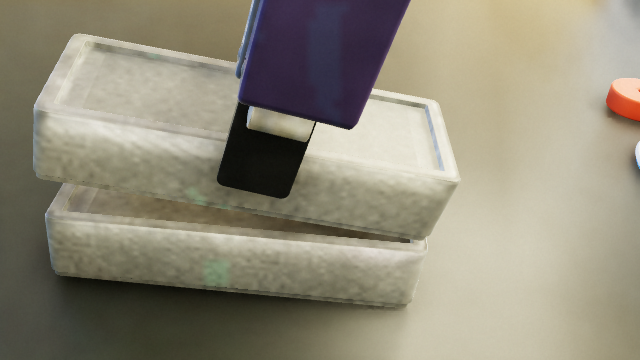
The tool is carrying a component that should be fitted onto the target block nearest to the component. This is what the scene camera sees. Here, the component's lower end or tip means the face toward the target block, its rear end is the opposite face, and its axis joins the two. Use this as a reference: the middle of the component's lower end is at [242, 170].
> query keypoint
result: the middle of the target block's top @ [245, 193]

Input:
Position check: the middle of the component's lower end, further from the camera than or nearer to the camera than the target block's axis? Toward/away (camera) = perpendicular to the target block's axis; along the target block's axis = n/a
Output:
Nearer
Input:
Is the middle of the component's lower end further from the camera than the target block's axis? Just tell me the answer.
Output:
No
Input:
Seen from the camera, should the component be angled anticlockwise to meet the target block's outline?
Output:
No
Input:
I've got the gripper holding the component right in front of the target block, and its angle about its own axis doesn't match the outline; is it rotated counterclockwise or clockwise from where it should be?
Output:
It's rotated 4° counterclockwise from where it should be.
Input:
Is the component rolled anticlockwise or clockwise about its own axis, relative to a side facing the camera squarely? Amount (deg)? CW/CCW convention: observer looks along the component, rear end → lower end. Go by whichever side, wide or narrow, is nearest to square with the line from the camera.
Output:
Anticlockwise, 3 degrees
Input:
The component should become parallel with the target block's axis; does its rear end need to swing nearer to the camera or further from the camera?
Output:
Further
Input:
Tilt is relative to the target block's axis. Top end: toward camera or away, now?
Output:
toward
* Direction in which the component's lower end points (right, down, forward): [-0.22, 0.78, 0.59]
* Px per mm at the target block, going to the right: 2.9
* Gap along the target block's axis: 11.2 mm
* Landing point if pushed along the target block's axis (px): [241, 197]
